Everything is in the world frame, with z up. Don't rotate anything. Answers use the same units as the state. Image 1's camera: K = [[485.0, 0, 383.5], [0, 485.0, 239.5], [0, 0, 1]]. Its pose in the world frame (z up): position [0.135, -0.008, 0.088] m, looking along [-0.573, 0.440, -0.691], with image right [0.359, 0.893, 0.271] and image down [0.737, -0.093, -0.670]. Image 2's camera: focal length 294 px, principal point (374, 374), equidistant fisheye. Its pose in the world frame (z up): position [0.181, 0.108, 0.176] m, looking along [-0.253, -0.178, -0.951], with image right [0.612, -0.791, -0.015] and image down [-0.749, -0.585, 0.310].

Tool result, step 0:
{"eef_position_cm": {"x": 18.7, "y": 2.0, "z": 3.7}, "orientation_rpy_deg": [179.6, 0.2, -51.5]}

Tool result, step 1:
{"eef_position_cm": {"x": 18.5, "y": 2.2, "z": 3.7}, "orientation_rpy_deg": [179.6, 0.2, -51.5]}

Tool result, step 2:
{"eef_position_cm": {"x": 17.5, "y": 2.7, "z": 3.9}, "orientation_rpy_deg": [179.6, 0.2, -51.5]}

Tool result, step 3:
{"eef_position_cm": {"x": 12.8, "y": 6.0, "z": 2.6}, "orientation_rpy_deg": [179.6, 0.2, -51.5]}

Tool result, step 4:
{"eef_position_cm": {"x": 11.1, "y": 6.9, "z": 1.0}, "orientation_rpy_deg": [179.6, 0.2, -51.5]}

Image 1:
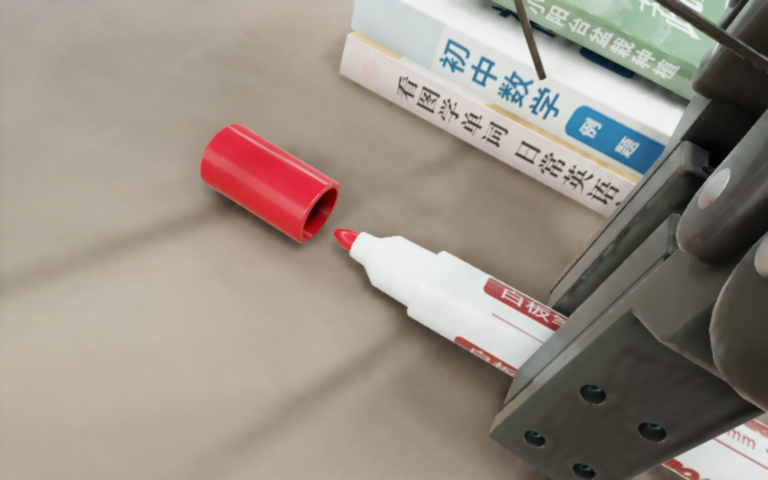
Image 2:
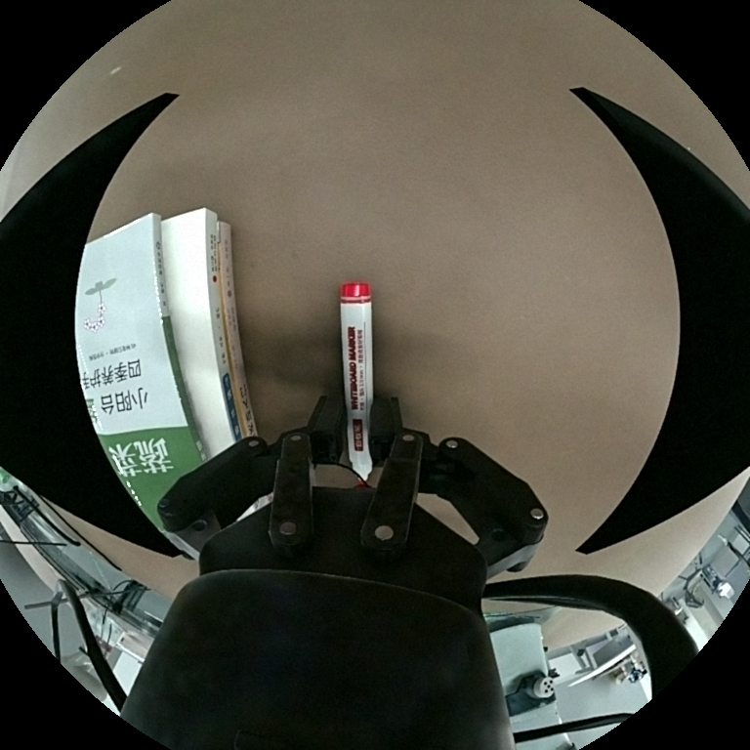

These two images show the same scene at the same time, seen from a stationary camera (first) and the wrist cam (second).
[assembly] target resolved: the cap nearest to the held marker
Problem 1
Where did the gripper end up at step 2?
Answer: {"x": 17.5, "y": 2.7, "z": 3.9}

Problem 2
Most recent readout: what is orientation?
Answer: [179.6, 0.2, -51.5]

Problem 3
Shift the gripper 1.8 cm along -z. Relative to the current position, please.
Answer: {"x": 0.0, "y": 0.0, "z": -1.8}
